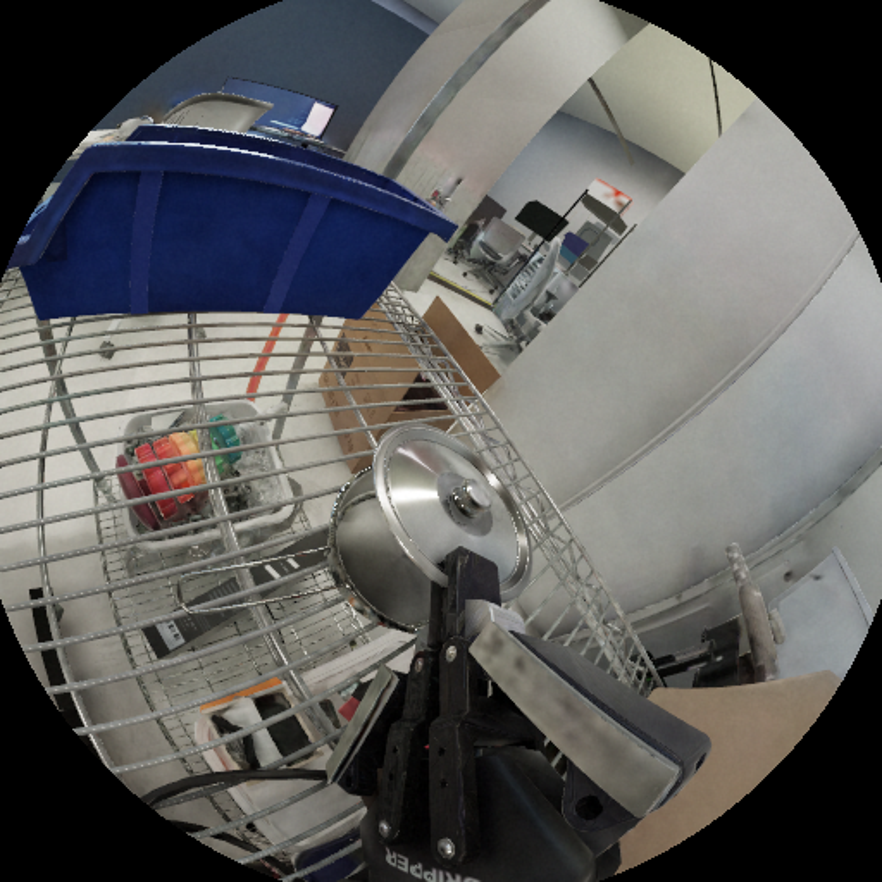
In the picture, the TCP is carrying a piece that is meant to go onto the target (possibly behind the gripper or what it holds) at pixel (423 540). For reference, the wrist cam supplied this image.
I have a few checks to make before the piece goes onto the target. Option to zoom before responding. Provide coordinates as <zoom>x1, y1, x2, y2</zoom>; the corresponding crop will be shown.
<zoom>220, 360, 570, 710</zoom>
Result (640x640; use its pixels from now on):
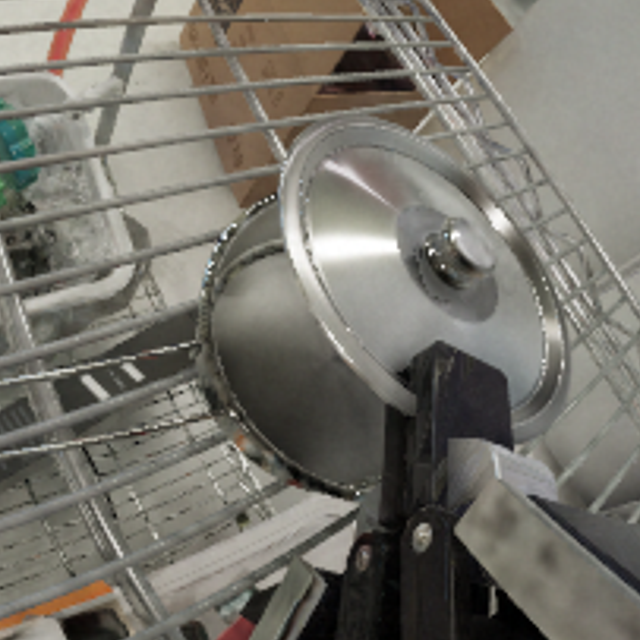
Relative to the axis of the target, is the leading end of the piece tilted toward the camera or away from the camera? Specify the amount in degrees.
Toward, 11°
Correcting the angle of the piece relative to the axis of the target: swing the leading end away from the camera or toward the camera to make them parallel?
Away
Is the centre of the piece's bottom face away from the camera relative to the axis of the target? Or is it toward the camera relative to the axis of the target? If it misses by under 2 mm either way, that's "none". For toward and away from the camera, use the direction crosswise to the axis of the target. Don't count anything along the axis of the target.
Away
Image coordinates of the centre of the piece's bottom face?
[437, 270]
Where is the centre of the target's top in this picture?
[371, 329]
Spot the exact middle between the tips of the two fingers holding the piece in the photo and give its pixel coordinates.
[447, 372]
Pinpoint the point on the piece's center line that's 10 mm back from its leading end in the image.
[464, 250]
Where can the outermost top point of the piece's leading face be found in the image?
[341, 143]
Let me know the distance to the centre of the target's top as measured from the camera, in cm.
17.1 cm
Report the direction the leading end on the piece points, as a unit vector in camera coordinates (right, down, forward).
[-0.63, 0.62, 0.46]
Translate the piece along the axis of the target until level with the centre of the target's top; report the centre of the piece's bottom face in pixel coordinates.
[380, 314]
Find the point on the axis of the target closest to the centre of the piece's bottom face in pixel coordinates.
[429, 287]
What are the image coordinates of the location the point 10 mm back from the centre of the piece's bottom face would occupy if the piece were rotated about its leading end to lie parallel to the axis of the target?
[461, 252]
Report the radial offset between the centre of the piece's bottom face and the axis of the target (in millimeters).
6.3 mm
